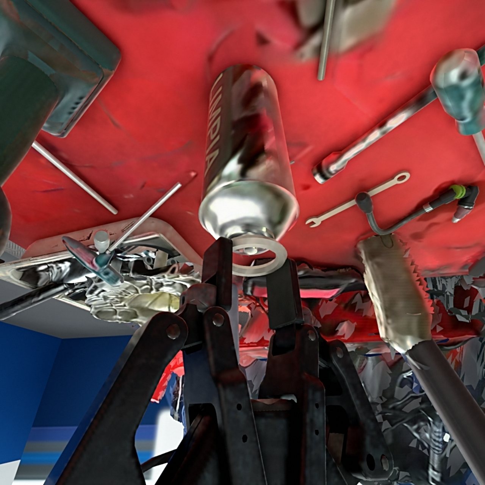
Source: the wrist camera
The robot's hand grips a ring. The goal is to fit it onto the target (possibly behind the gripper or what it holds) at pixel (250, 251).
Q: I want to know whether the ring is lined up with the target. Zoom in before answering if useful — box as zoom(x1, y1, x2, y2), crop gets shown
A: zoom(200, 180, 310, 290)
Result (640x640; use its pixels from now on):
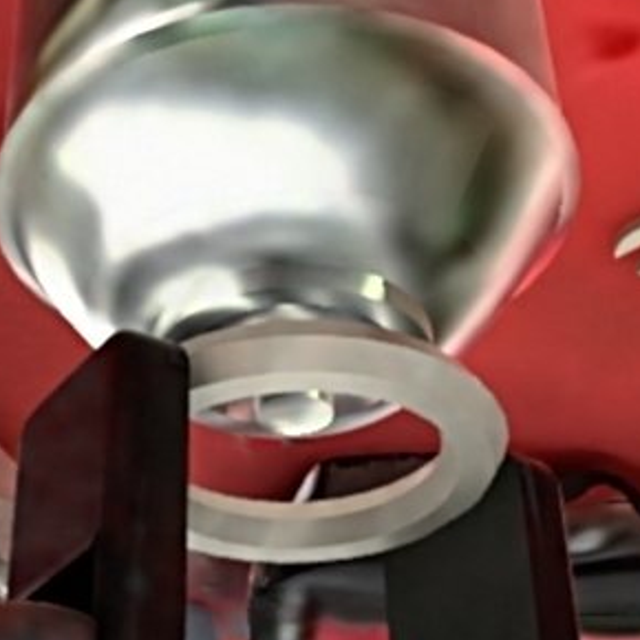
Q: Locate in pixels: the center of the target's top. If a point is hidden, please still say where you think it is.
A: [294, 415]
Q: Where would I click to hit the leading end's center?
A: [296, 428]
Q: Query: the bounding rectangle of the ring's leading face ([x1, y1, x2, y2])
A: [98, 315, 497, 519]
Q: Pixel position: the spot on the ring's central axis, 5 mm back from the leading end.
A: [298, 472]
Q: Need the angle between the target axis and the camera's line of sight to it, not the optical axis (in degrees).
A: 59.8
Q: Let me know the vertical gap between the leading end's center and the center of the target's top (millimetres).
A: 4
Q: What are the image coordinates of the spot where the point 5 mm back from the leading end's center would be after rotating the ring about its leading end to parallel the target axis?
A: [298, 472]
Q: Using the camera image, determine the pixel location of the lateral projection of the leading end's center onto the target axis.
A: [295, 447]
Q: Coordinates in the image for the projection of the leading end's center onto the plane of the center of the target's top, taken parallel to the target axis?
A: [295, 396]
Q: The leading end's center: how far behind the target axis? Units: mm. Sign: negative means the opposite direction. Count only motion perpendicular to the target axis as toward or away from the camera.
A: -4
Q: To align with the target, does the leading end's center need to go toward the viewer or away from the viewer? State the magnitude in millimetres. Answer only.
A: 4 mm away
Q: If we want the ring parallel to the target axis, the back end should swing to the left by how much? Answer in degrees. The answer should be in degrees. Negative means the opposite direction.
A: -0.5
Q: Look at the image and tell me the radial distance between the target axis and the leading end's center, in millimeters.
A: 4
